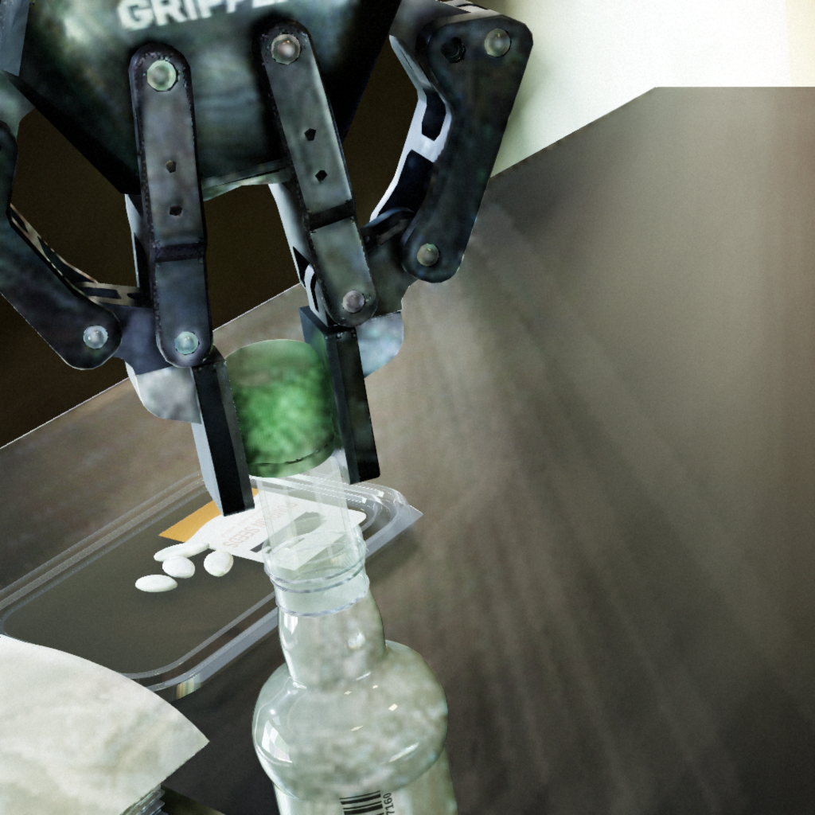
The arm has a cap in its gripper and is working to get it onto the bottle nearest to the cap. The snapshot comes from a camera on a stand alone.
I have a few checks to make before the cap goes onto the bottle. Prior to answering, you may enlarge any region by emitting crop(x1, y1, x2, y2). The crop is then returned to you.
crop(210, 340, 420, 550)
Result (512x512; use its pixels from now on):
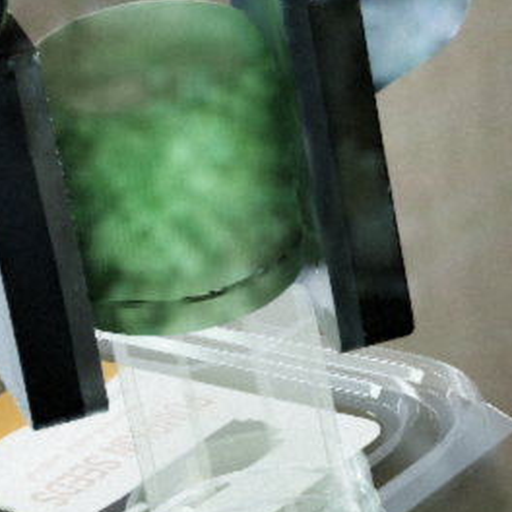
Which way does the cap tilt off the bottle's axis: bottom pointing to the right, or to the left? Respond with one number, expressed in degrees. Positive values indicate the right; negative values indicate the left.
-2
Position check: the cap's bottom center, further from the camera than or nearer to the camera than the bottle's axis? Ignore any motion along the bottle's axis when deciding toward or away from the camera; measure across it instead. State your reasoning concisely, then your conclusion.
Bottom at [178, 266], bottle at [211, 323]
Gap along the axis ≈ 4.6 mm
Pushed straight on, it lands at [187, 309]
Its miss has a component of 18.5 px further from the camera
Scale that way ≈ 4.27 px/mm
Offset = 18.5 / 4.27 = 4.3 mm
Final answer: Further
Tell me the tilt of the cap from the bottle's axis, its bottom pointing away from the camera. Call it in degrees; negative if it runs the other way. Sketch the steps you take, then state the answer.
Bottom at [178, 266]
20 mm back along its center line: [147, 84]
If it were straight, that would be at [136, 74]
The difference has a component of 10.2 px nearer to the camera
At about 3.78 px/mm, that's 10.2 / 3.78 = 2.7 mm
Its tail end leans asin(2.7 / 20) = 8° that way, so its bottom points further from the camera
Final answer: 8
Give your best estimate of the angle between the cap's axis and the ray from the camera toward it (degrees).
59°
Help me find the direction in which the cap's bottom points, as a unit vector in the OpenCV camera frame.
[0.10, 0.86, 0.50]
